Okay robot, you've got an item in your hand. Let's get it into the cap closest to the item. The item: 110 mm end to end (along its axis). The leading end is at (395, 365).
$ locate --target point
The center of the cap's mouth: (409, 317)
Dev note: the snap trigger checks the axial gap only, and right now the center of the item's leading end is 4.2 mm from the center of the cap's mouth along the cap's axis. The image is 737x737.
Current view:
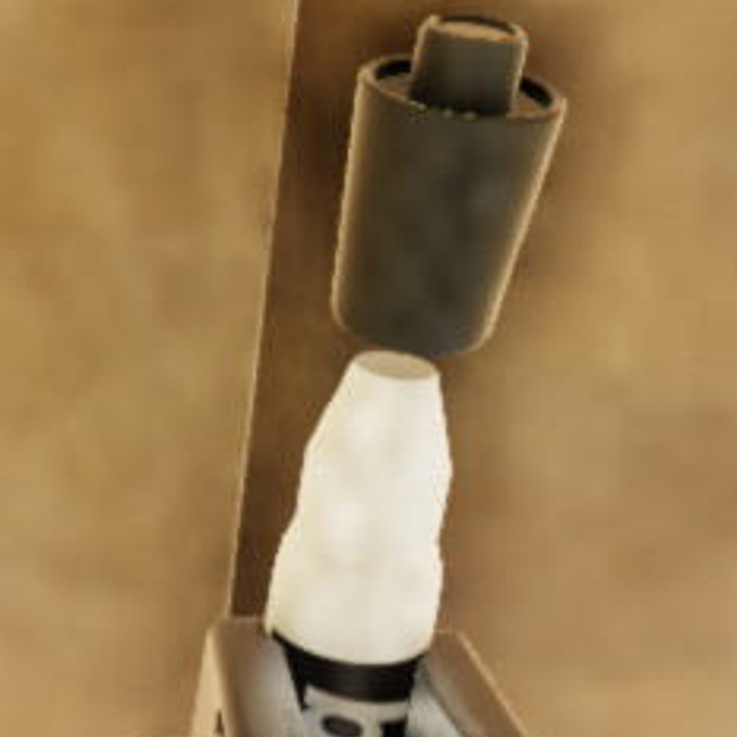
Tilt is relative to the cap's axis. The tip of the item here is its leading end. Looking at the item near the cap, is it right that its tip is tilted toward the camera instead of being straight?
No
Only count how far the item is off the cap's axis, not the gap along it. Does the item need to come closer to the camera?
No.
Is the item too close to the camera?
Yes.
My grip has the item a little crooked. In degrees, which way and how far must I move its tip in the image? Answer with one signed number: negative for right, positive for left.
-2.2°
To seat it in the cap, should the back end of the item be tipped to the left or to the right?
left
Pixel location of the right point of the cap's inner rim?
(486, 332)
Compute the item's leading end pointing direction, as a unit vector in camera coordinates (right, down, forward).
[0.08, -0.90, -0.44]
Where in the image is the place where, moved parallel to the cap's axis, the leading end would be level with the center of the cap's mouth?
(404, 326)
